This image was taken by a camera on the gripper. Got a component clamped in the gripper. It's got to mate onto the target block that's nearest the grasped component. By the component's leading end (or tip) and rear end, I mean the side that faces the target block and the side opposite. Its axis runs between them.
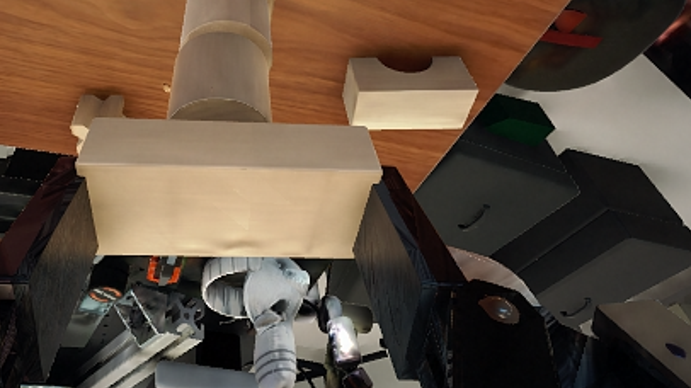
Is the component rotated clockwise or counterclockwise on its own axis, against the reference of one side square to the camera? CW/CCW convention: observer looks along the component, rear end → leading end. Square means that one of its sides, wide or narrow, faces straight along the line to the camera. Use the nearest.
Clockwise
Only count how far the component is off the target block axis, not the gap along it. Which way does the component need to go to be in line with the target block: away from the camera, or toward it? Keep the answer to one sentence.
It needs to go away from the camera.
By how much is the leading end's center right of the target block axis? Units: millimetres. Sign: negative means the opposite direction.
+3
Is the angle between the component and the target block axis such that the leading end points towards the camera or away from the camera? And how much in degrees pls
Away, 6°
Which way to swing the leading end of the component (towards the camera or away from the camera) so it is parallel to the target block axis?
Towards
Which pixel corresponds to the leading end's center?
[230, 167]
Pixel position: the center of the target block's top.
[219, 138]
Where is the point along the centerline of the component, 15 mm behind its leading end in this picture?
[229, 216]
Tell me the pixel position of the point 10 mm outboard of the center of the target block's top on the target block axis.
[218, 168]
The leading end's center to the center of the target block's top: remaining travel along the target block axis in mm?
13 mm
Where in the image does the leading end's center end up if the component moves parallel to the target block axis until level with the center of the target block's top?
[230, 127]
